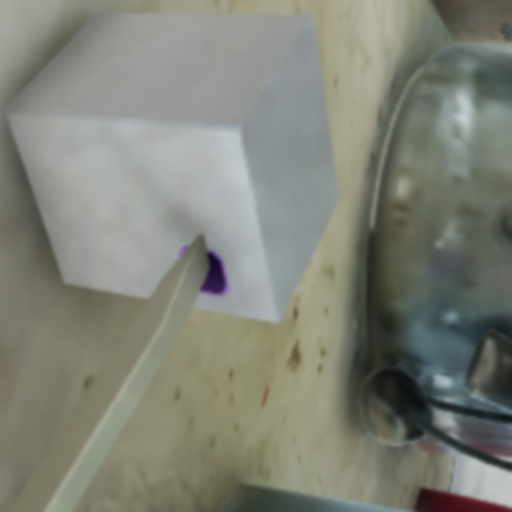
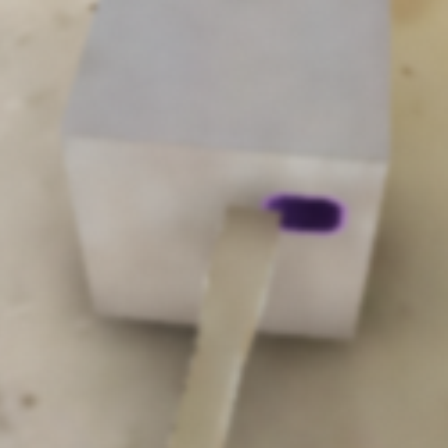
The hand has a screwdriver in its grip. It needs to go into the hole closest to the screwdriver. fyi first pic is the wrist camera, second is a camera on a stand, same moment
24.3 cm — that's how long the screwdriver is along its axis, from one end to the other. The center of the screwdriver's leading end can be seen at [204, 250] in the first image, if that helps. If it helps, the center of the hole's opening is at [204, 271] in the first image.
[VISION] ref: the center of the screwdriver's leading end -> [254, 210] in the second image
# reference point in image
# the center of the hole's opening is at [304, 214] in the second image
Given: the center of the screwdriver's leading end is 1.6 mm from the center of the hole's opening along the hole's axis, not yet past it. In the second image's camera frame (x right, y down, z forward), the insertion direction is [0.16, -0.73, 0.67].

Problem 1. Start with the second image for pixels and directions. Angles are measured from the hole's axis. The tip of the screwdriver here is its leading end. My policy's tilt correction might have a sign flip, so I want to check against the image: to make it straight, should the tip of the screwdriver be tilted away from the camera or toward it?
The tip should be tilted toward the camera.
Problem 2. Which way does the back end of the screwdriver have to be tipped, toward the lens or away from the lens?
Away from the lens
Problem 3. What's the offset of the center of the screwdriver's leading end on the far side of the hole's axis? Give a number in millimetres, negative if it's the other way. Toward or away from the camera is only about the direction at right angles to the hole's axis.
-2.1
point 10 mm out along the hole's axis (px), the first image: [183, 307]
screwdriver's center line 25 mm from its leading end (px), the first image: [150, 338]
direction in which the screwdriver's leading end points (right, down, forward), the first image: [0.48, -0.51, 0.71]
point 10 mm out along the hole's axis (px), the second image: [298, 272]
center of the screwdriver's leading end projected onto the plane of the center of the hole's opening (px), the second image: [256, 201]
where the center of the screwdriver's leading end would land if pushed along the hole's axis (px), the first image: [208, 245]
